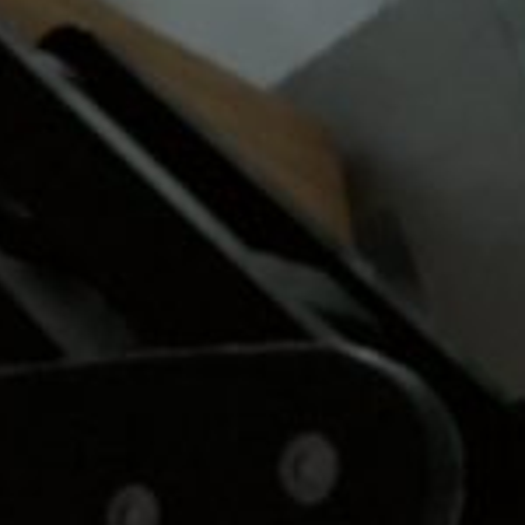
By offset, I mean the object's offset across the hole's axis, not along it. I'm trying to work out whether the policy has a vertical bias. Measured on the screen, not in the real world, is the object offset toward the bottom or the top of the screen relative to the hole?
Top
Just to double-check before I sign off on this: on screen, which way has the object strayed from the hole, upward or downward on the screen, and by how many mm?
Upward, 4 mm
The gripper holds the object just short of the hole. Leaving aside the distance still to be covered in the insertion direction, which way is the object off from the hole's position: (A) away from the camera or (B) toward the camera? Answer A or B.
A
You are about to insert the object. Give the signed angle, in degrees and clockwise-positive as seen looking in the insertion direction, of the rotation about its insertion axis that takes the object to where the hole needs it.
-8°
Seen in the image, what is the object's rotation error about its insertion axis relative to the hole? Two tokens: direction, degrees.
clockwise 8
